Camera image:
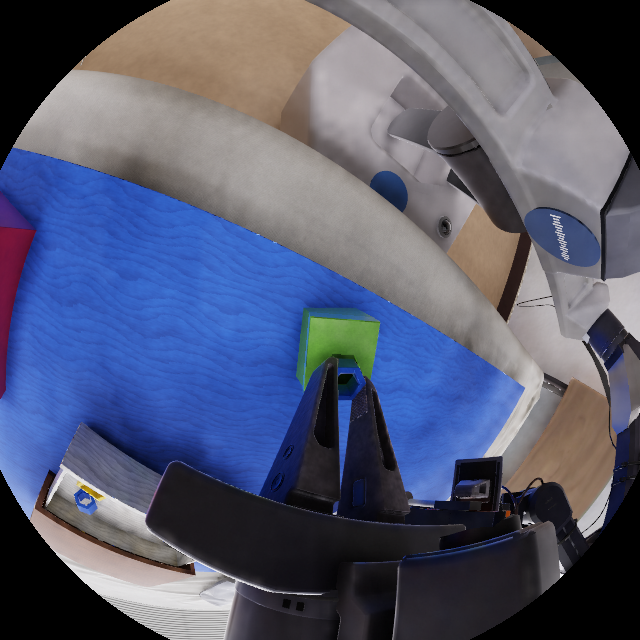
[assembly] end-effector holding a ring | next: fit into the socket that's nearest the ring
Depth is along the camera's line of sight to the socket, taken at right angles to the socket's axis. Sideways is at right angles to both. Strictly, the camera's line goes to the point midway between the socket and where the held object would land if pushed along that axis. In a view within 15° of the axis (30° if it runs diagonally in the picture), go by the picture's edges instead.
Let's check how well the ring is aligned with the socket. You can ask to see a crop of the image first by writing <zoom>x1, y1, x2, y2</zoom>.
<zoom>290, 320, 390, 420</zoom>
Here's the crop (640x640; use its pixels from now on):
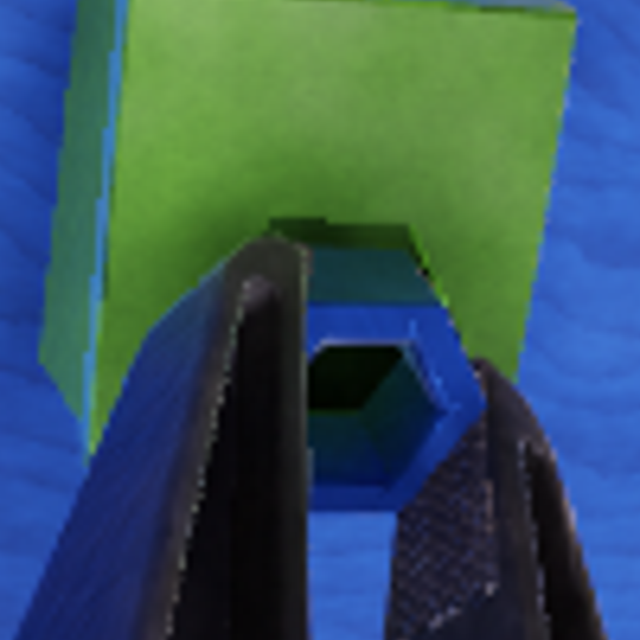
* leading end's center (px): x=326, y=349
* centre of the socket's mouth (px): x=328, y=336
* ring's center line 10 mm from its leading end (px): x=353, y=402
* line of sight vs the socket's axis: 26.6 deg
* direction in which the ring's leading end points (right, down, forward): [-0.15, -0.24, 0.96]
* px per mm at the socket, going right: 11.2
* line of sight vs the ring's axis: 30.1 deg
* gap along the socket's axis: 2.1 mm
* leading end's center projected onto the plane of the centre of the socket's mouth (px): x=322, y=339
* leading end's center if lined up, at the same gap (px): x=332, y=345
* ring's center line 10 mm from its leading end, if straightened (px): x=346, y=400
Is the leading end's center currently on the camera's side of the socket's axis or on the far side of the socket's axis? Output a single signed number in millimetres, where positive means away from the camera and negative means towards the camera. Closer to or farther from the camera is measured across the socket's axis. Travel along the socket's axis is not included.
0.1
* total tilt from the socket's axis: 3.9 deg
